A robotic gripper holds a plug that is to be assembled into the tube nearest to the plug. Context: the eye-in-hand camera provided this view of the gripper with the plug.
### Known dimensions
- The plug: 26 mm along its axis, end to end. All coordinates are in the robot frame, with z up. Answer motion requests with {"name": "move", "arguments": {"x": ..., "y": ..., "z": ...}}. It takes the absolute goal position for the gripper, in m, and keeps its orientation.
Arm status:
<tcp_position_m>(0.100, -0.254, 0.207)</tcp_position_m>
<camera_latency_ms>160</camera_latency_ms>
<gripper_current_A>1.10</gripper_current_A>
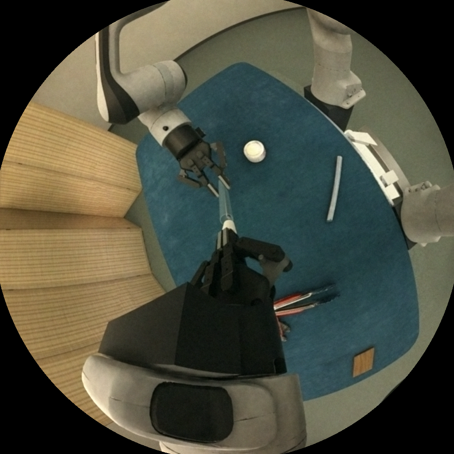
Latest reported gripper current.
1.10 A
